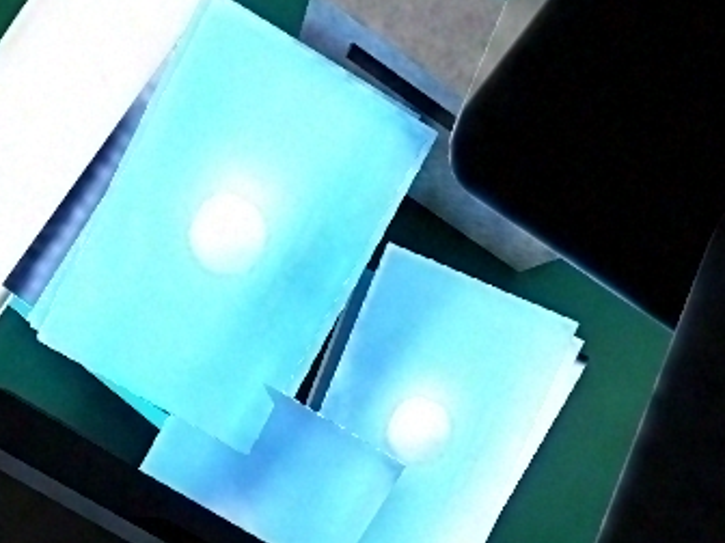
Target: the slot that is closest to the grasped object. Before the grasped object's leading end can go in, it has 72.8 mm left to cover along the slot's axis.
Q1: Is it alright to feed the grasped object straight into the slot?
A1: Not yet. Move the grasped object 5.7 mm left and 1.7 mm towards the camera. Then slide it straight in.
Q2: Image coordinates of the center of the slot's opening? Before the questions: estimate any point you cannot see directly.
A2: (457, 127)
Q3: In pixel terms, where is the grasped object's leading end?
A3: (308, 407)
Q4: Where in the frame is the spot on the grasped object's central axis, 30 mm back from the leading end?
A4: (246, 510)
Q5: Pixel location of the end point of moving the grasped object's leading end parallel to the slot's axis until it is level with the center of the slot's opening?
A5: (476, 142)
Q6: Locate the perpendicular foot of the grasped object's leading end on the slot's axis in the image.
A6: (289, 395)
